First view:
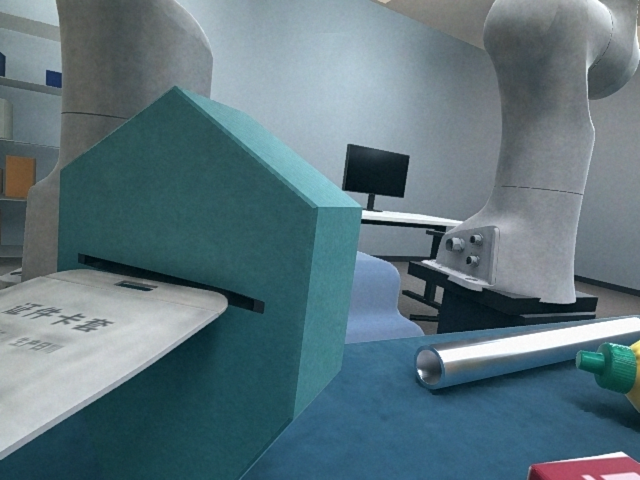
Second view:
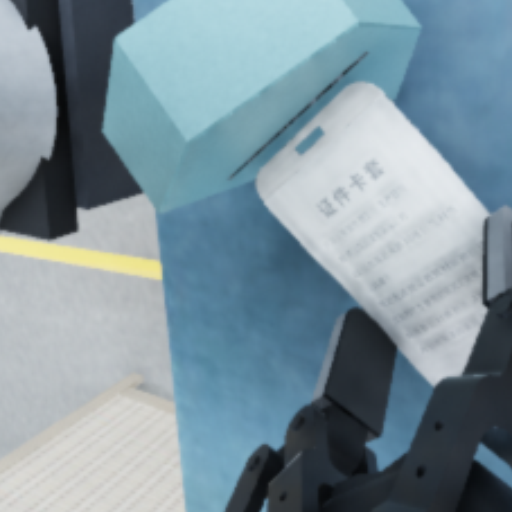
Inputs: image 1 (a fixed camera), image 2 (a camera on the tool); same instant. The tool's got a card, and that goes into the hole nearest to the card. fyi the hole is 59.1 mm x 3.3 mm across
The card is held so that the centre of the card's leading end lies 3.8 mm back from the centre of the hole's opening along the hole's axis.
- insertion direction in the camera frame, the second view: [-0.58, -0.81, 0.08]
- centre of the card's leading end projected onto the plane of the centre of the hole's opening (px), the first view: (160, 278)
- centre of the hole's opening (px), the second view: (292, 120)
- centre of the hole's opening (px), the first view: (159, 278)
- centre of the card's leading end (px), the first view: (148, 280)
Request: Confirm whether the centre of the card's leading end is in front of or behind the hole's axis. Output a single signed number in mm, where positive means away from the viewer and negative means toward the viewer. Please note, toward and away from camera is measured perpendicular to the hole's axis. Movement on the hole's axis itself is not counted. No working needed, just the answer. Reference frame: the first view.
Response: -0.2
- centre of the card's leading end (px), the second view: (299, 130)
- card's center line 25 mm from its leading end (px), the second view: (354, 191)
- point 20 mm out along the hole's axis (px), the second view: (330, 173)
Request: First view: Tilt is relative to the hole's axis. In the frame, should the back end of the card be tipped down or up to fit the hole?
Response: up
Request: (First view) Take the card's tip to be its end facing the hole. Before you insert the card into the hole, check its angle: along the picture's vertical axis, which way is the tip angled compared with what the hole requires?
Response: Up
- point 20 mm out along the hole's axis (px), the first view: (87, 294)
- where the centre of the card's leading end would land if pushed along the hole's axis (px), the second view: (292, 120)
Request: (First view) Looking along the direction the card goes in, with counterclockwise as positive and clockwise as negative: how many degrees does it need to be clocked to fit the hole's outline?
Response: -4°
